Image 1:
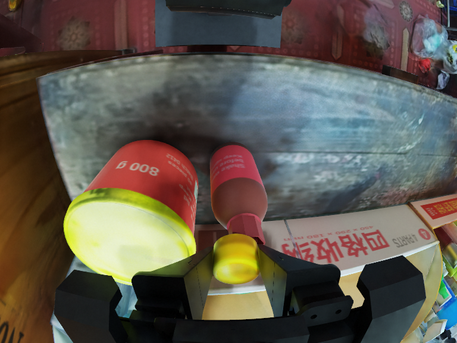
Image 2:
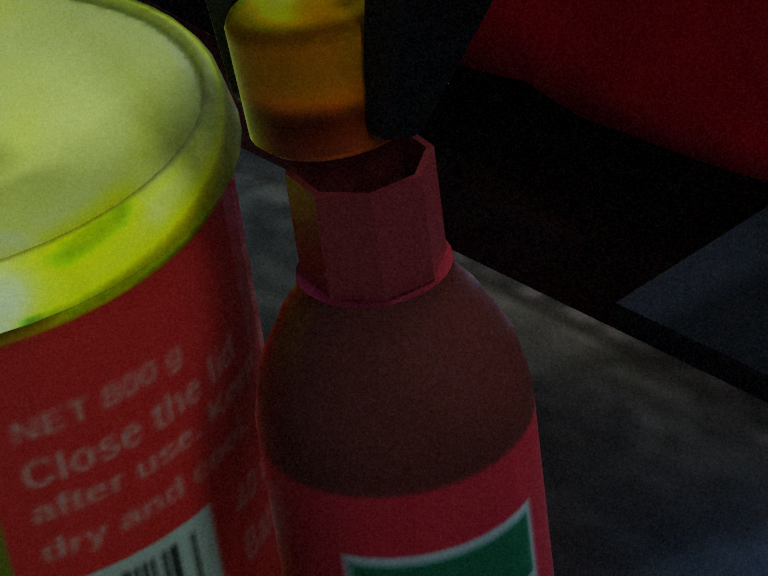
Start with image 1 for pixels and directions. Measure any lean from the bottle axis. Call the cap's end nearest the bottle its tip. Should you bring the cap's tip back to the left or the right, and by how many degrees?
The left, 5°
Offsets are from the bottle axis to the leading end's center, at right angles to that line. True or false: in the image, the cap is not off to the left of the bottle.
False
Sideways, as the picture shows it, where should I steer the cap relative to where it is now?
Further right
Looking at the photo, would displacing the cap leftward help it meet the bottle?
No
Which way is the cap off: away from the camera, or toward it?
toward
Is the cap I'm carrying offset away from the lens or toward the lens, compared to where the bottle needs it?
It's offset toward the lens.
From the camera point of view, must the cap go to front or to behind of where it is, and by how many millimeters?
To behind, 6 mm
